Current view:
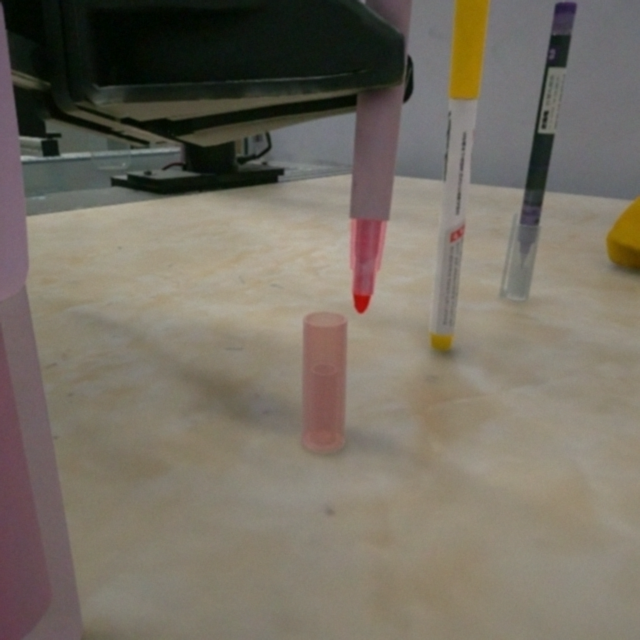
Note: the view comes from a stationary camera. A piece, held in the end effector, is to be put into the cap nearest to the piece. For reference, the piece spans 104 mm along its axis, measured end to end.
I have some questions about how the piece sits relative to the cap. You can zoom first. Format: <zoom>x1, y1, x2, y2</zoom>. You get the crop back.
<zoom>240, 190, 440, 390</zoom>
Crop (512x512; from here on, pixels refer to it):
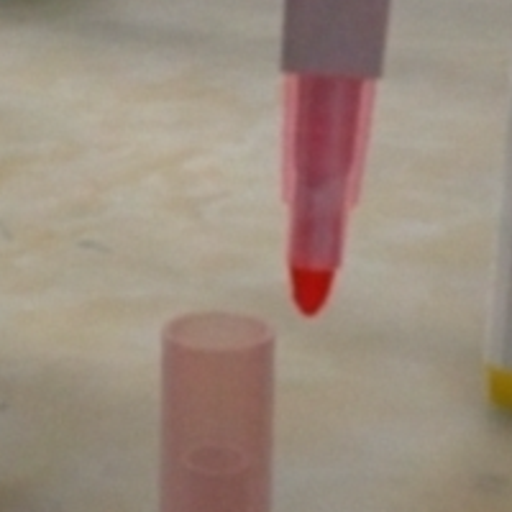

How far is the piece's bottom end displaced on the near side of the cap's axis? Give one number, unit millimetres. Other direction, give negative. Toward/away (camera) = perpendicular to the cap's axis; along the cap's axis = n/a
0.5

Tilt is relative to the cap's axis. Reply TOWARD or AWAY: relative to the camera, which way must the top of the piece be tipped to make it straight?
TOWARD

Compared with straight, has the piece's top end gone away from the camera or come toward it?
Away

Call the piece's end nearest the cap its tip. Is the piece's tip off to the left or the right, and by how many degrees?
The left, 3°

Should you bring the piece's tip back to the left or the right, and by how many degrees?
The right, 3°

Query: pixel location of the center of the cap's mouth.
(218, 329)

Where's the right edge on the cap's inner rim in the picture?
(267, 330)

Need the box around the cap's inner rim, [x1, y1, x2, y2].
[170, 312, 266, 346]

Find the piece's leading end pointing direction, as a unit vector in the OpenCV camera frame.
[-0.08, 0.99, 0.15]

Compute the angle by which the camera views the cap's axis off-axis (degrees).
70°

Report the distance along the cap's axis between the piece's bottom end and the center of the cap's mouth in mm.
1.9 mm

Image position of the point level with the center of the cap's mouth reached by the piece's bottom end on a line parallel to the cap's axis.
(307, 333)
